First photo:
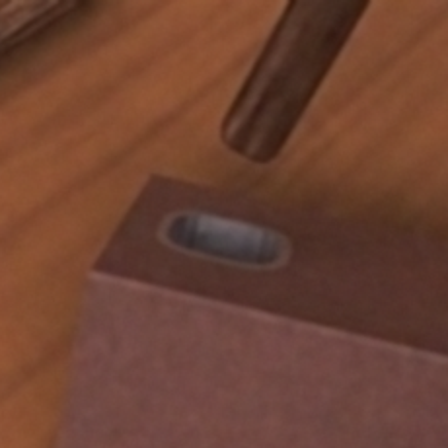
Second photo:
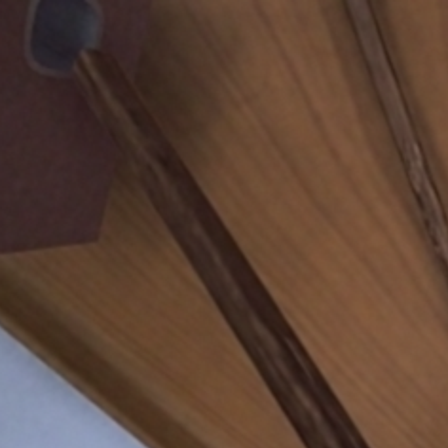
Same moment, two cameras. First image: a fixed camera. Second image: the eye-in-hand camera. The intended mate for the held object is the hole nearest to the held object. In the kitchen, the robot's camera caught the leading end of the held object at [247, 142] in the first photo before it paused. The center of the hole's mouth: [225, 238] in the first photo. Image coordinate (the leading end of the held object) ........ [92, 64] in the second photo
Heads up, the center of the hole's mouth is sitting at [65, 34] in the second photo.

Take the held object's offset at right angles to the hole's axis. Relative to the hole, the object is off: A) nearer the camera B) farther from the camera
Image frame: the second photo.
A
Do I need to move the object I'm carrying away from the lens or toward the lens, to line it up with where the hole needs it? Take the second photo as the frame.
I need to move it away from the lens.
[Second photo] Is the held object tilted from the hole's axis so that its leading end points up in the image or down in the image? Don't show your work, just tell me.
up
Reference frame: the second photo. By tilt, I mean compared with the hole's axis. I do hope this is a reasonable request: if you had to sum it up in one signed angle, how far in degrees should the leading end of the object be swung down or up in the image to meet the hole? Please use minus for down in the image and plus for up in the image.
-20°
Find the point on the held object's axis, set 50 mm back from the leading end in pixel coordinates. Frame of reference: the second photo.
[261, 327]
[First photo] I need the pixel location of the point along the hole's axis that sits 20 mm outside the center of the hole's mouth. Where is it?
[272, 32]
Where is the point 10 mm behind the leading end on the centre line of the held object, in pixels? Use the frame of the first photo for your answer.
[299, 51]
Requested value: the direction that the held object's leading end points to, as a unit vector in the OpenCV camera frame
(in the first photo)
[-0.37, 0.58, 0.72]
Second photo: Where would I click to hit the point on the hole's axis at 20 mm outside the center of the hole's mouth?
[161, 94]
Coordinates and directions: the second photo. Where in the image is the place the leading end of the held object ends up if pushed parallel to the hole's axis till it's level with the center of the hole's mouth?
[39, 30]
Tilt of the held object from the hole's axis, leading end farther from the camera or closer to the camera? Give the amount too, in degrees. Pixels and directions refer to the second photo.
farther, 8 degrees
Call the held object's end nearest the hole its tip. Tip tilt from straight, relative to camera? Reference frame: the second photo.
8° away from the camera.
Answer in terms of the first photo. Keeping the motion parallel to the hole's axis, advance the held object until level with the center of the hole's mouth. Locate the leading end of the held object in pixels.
[221, 253]
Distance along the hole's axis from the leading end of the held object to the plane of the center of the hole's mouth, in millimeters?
11.0 mm
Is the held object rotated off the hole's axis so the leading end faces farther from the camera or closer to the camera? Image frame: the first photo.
farther
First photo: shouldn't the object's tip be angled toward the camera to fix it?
yes
